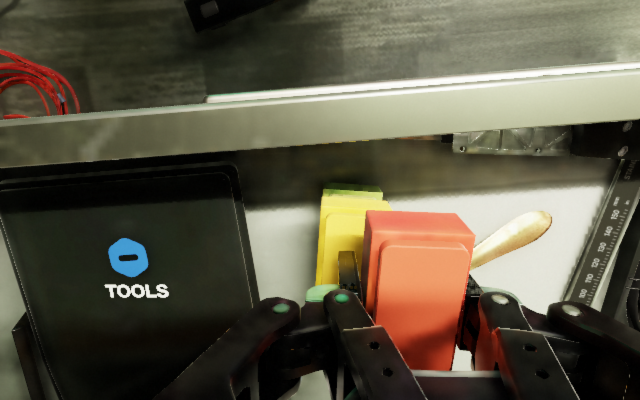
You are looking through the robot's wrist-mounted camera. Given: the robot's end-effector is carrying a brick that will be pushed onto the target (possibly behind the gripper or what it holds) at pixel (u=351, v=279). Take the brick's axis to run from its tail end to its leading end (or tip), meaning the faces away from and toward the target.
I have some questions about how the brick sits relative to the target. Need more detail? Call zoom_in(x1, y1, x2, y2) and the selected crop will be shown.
zoom_in(290, 70, 620, 400)
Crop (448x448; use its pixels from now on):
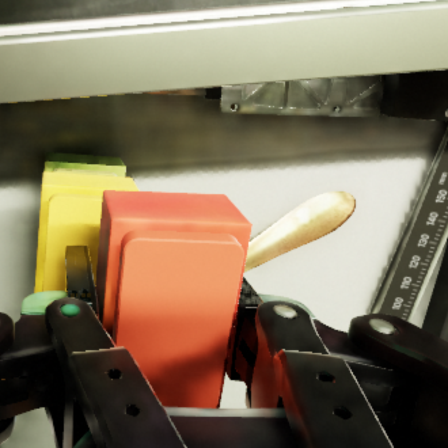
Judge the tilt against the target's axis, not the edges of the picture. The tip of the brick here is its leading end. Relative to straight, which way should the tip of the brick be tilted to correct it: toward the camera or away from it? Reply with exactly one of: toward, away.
away
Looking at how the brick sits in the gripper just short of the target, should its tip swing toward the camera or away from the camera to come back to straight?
Its tip should swing 6° away from the camera.
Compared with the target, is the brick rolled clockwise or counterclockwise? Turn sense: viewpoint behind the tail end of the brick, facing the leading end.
counterclockwise
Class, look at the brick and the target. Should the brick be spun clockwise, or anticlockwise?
clockwise
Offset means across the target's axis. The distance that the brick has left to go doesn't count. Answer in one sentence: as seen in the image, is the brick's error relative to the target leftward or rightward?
Its error is rightward.
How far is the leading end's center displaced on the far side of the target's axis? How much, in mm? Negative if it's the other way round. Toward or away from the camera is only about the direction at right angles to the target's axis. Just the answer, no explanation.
-3.2
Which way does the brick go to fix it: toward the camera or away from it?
Away from the camera, 3.2 mm.
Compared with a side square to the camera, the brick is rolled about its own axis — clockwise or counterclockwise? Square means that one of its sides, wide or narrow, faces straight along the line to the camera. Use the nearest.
clockwise
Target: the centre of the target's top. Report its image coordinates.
[83, 284]
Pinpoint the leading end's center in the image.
[151, 298]
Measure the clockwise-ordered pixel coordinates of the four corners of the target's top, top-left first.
[48, 195], [135, 201], [116, 368], [35, 361]
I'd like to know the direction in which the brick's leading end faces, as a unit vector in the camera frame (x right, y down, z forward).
[0.02, -0.33, 0.95]
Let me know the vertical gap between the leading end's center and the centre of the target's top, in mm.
25.1 mm
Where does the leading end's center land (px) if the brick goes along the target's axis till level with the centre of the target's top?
[138, 263]
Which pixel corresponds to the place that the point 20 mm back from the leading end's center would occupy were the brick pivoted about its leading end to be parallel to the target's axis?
[165, 335]
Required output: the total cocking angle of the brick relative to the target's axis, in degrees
6°
